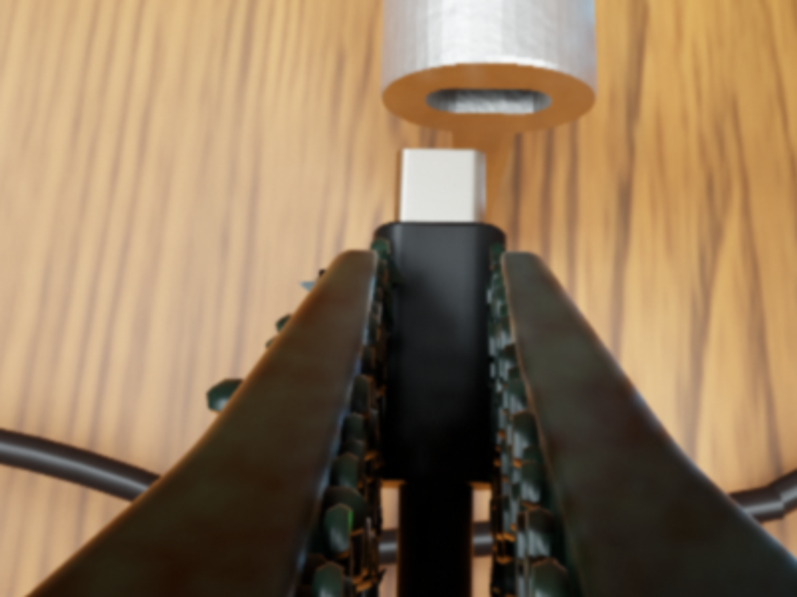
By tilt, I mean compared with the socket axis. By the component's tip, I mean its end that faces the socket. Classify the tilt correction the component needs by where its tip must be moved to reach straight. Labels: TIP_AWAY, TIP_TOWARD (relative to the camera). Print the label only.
TIP_TOWARD

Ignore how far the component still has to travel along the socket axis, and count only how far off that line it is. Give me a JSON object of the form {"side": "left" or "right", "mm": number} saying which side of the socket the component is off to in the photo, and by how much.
{"side": "left", "mm": 4.5}

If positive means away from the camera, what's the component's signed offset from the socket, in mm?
-7.3 mm

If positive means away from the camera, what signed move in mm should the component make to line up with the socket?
+7.3 mm

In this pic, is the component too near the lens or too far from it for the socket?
Too near
